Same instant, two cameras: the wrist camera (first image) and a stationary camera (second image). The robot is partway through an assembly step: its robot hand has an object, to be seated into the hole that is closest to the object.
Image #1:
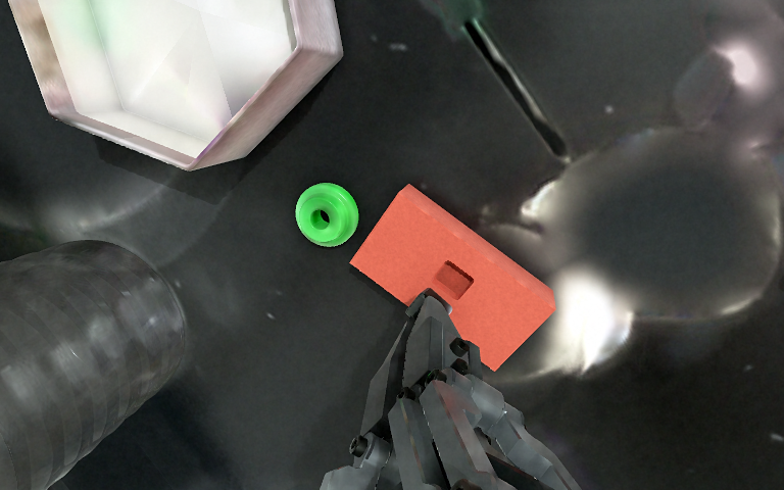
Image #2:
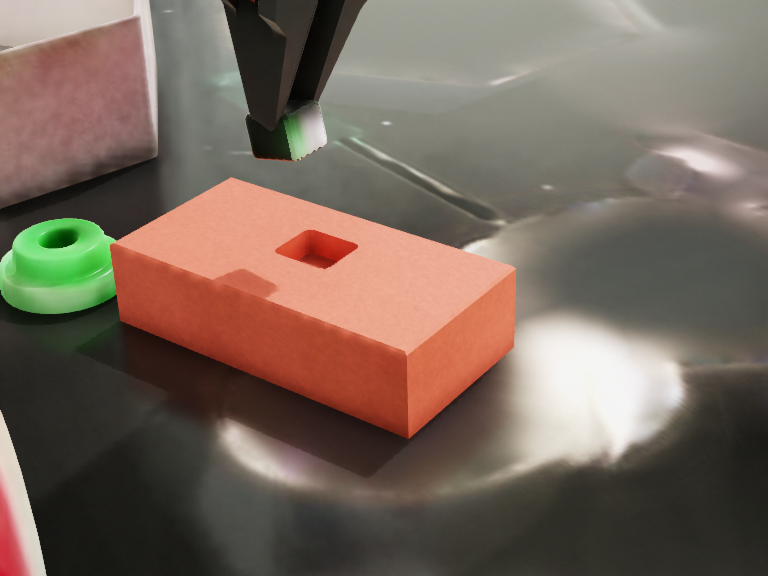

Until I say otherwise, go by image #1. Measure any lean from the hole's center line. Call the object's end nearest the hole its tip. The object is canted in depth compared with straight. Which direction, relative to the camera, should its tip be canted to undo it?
Toward the camera

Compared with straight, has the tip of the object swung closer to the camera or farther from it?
farther

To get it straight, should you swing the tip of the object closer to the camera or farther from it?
closer

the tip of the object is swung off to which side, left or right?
right

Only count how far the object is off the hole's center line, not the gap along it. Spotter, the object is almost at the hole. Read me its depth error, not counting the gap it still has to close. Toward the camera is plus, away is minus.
-2.9 mm

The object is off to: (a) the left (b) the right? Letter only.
a

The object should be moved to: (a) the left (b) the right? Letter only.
b

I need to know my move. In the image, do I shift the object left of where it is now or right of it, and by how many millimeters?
Right of it, 3.6 mm
